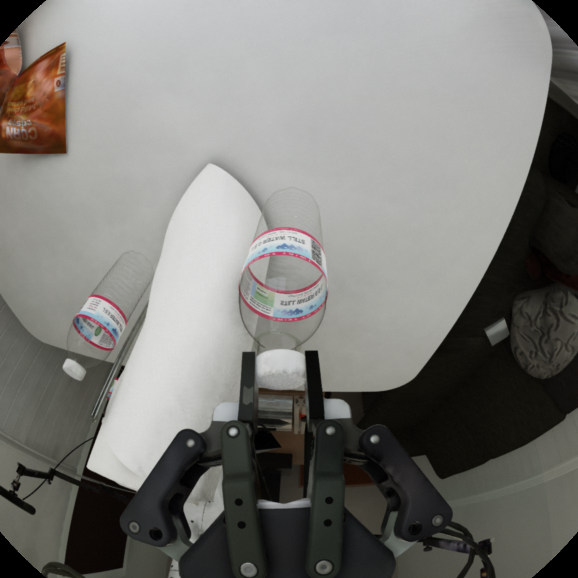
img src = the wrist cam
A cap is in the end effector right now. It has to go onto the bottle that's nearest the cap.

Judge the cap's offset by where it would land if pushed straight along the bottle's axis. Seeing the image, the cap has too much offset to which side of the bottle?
The right
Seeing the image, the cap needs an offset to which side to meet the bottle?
The left
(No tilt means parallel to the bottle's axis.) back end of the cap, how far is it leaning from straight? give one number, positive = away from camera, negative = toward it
+5°
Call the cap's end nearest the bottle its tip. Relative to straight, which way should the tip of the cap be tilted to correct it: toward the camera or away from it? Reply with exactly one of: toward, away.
away
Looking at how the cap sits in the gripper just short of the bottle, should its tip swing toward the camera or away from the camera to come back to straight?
Its tip should swing 5° away from the camera.
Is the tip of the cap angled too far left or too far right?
Too far left
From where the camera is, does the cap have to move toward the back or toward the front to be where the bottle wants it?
back
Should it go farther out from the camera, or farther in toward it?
Farther out from the camera, 7.0 mm.
